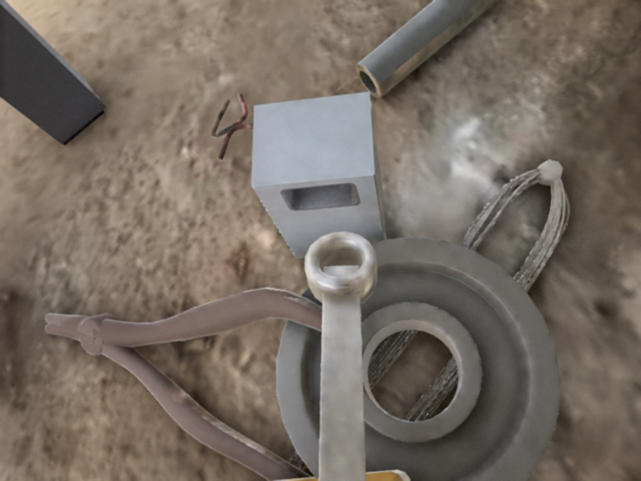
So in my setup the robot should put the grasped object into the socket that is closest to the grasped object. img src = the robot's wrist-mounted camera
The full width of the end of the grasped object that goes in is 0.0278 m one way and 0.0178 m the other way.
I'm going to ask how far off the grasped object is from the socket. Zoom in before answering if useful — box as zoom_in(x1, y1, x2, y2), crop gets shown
zoom_in(150, 40, 520, 410)
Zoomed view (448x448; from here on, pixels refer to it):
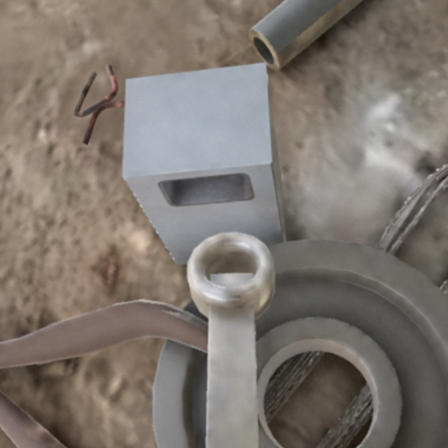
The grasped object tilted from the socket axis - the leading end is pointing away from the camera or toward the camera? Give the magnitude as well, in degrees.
Away, 17°
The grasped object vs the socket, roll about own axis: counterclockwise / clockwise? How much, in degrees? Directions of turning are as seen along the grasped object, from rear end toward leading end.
Clockwise, 5°
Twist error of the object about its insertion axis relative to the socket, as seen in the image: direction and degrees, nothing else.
clockwise 5°
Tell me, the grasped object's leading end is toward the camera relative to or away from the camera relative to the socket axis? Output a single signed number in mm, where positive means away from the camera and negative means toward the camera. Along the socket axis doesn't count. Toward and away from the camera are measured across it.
-7.5
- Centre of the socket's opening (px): [207, 190]
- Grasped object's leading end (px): [230, 244]
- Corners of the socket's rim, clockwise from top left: [160, 181], [245, 173], [251, 199], [172, 206]
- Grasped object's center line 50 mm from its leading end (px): [234, 378]
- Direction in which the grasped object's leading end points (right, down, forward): [0.00, -0.78, 0.63]
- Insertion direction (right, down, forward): [-0.02, -0.93, 0.38]
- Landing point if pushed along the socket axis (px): [228, 180]
